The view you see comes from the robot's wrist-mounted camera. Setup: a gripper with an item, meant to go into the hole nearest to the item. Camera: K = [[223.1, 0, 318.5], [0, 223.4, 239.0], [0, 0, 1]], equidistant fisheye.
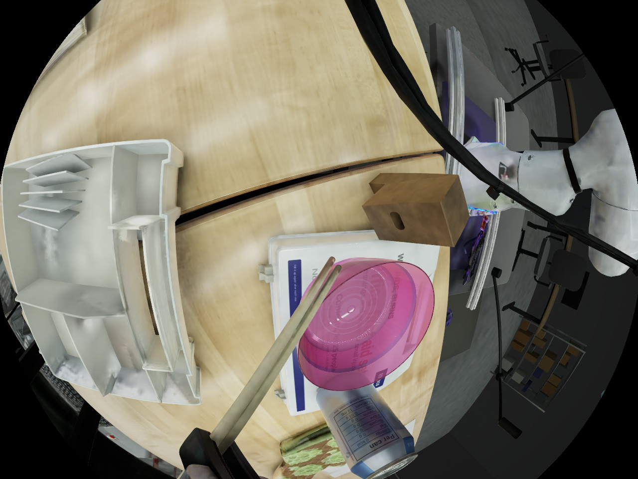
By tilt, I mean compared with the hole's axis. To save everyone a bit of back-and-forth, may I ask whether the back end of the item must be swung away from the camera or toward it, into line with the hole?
Away

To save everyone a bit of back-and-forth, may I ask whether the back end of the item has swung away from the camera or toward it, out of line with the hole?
Toward

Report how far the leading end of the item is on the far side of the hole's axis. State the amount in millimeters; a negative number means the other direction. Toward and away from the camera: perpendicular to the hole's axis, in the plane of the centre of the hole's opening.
-0.7

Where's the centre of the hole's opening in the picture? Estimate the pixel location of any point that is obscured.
(397, 221)

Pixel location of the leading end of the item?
(336, 261)

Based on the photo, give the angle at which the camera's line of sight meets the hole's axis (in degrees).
51.0°

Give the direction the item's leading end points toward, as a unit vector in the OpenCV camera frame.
[0.49, -0.69, 0.54]

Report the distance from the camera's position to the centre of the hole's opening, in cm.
15.5 cm

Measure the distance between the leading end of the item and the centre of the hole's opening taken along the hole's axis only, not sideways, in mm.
52.3 mm

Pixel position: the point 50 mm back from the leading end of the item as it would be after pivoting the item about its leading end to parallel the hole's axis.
(271, 324)

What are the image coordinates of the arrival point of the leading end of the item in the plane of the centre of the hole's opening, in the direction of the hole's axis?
(386, 210)

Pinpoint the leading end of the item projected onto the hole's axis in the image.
(348, 274)
